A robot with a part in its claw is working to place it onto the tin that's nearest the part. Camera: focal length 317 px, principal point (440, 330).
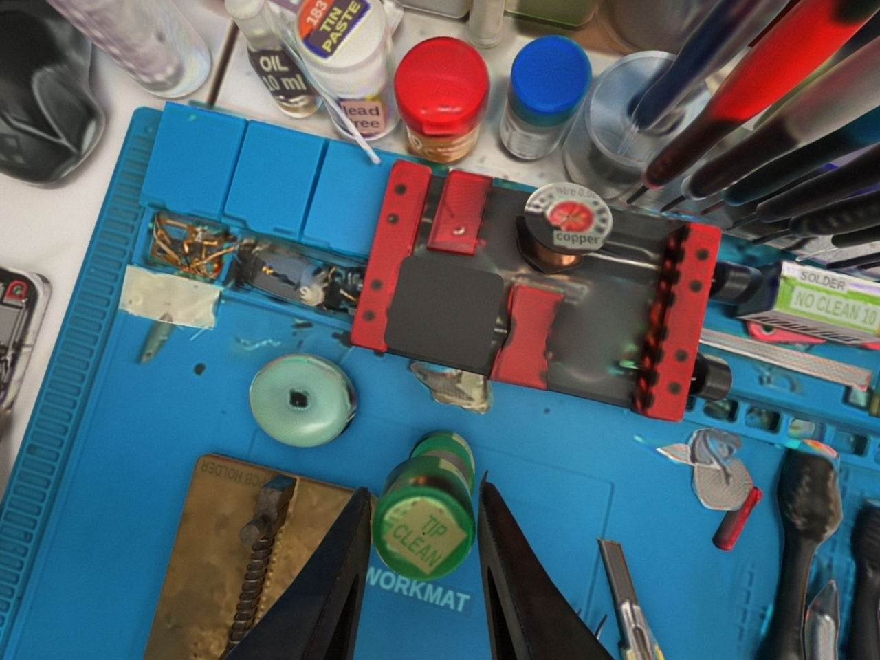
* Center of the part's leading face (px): (425, 500)
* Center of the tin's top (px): (439, 481)
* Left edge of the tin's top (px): (404, 477)
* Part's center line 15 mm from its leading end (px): (424, 529)
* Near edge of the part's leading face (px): (430, 455)
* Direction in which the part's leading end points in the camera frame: [-0.02, -0.01, 1.00]
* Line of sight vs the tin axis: 22 degrees
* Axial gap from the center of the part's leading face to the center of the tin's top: 13 mm
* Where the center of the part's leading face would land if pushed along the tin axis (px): (428, 483)

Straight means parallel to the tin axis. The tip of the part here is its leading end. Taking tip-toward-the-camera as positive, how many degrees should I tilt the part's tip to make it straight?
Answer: -4 degrees

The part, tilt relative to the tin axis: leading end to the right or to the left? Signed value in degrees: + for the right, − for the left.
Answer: -3

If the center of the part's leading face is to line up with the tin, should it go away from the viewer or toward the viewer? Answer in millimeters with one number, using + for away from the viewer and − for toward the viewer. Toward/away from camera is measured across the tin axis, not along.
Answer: -1

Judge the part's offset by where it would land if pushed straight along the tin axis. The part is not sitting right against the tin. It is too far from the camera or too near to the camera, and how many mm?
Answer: Too far from the camera, by 1 mm.
